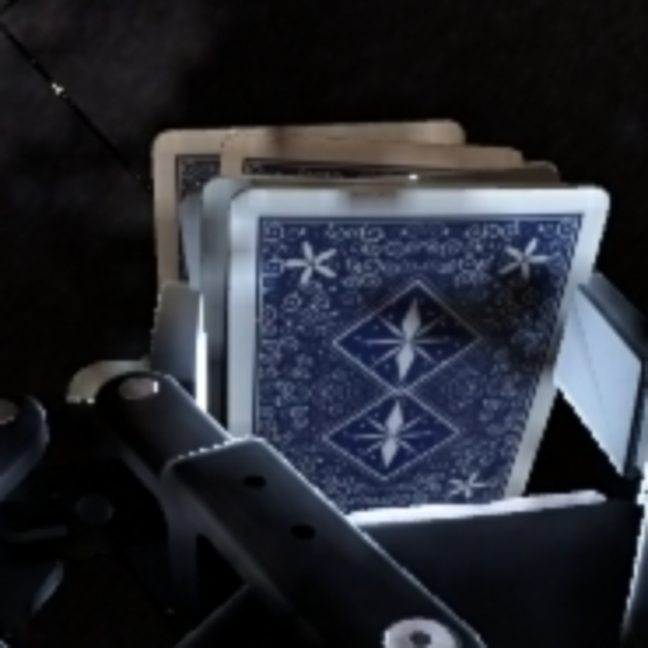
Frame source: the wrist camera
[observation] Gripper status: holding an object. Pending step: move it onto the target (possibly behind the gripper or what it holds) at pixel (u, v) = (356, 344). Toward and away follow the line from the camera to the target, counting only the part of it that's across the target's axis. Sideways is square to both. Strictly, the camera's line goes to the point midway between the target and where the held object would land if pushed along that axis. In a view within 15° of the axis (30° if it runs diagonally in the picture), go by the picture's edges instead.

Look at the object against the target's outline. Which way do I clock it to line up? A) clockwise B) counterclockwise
A

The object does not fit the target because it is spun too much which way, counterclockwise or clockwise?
counterclockwise

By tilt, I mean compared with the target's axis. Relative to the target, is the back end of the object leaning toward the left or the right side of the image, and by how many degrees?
Toward the left side, 12 degrees

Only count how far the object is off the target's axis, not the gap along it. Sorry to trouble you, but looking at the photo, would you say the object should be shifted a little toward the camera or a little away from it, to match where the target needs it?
away

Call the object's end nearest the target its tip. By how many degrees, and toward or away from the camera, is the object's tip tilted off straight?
13 degrees, toward the camera.
